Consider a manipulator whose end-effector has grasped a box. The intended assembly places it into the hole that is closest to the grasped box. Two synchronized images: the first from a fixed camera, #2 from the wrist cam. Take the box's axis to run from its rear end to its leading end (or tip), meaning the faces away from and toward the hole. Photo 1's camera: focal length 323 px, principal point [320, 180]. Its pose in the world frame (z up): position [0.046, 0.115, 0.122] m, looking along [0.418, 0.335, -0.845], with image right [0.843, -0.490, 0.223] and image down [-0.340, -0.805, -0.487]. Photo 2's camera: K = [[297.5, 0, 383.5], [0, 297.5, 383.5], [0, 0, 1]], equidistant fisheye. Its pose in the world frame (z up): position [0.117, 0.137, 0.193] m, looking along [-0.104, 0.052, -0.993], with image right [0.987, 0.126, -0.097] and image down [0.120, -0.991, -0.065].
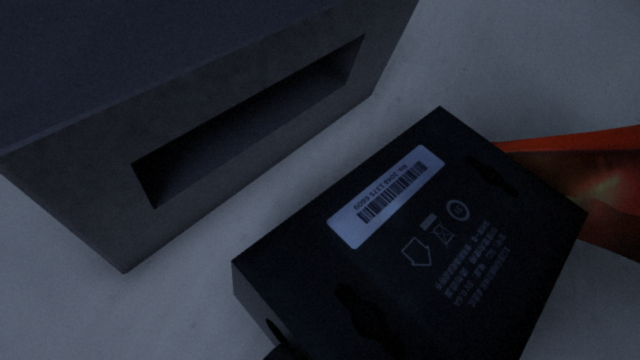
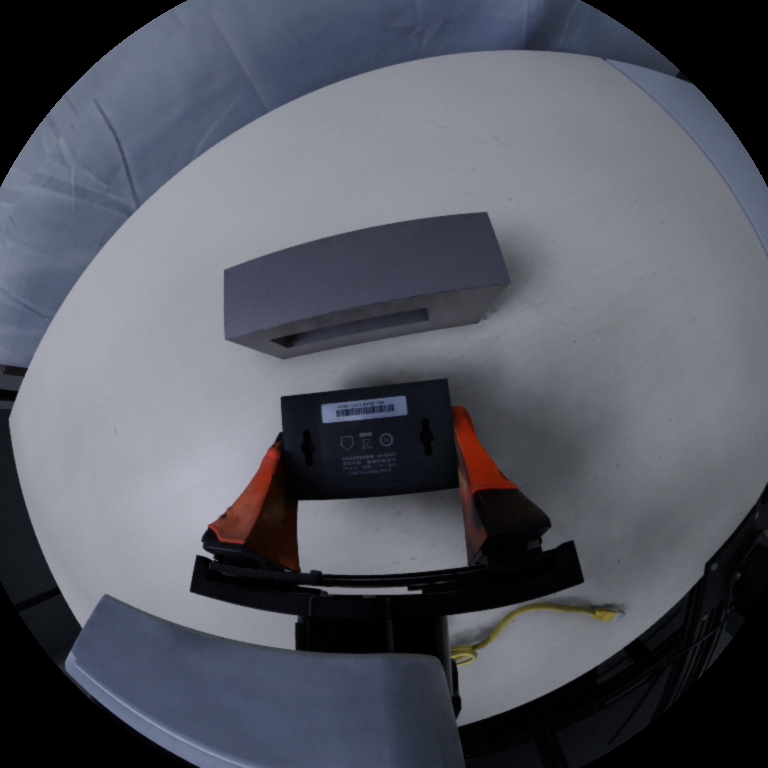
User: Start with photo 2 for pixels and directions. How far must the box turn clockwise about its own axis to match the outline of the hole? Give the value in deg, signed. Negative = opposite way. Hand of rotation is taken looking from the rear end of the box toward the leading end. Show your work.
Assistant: Across its leading end, its midline runs from [288, 399] to [444, 382]
Matched to the hole, that would run from [290, 399] to [444, 381]
So it's rolled about 3° clockwise
Answer: -3
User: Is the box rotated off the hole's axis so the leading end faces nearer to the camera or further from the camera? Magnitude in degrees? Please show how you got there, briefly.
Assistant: Leading end at [364, 391]
50 mm back along its center line: [373, 488]
If it were straight, that would be at [380, 486]
The difference has a component of 2.1 px nearer to the camera
At about 0.49 px/mm, that's 2.1 / 0.49 = 4.3 mm
Its rear end leans asin(4.3 / 50) = 5° that way, so its leading end points further from the camera
Answer: further, 5°
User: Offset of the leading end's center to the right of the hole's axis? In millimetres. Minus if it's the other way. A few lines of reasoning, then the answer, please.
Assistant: Leading end at [364, 391], hole at [351, 328]
Gap along the axis ≈ 32.8 mm
Pushed straight in, it lands at [354, 329]
Its miss has a component of 2.9 px to the right
Scale that way ≈ 1.92 px/mm
Offset = 2.9 / 1.92 = 1.5 mm
Answer: 1.5
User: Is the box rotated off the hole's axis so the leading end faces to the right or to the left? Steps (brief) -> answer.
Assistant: Leading end at [364, 391]
50 mm back along its center line: [373, 488]
If it were straight, that would be at [380, 486]
The difference has a component of 6.7 px to the left
At about 1.96 px/mm, that's 6.7 / 1.96 = 3.4 mm
Its rear end leans asin(3.4 / 50) = 4° that way, so its leading end points to the right
Answer: right
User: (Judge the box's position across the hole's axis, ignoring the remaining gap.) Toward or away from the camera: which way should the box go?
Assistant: Toward the camera
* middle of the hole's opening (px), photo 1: [271, 111]
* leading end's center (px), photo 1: [350, 187]
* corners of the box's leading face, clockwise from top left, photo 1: [230, 260], [439, 105], [410, 150], [233, 294]
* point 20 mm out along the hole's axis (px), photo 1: [318, 155]
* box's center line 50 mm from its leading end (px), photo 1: [497, 322]
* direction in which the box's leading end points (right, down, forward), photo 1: [-0.69, -0.65, 0.31]
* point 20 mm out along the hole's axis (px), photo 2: [357, 366]
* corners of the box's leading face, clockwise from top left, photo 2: [280, 396], [447, 378], [441, 385], [296, 401]
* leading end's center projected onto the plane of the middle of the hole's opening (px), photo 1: [273, 116]
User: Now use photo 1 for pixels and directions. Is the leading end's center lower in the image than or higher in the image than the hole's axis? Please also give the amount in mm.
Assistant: lower, 0.7 mm
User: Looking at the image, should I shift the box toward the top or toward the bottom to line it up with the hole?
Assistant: Shift it toward the top of the image.
